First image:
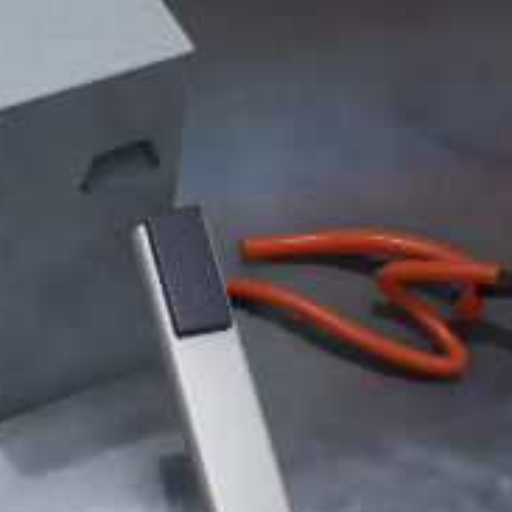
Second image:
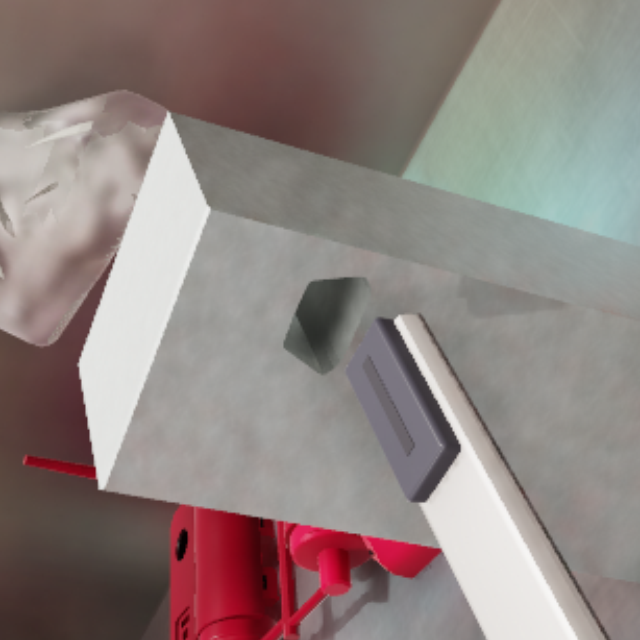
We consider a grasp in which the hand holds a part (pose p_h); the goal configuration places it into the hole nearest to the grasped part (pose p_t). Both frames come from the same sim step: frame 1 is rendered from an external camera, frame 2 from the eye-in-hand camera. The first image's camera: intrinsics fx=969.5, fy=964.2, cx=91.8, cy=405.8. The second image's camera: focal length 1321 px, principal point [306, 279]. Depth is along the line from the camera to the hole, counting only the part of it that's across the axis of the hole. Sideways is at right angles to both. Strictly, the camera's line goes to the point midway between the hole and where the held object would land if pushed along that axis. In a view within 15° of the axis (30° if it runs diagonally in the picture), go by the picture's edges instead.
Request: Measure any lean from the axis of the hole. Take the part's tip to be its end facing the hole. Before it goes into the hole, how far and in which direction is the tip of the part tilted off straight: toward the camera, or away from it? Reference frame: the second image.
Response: 14° toward the camera

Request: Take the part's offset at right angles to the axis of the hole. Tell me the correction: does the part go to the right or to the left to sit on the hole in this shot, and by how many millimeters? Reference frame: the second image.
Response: To the left, 6 millimeters

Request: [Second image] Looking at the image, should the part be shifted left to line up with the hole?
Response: Yes

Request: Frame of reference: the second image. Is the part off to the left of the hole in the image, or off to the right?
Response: It's off to the right.
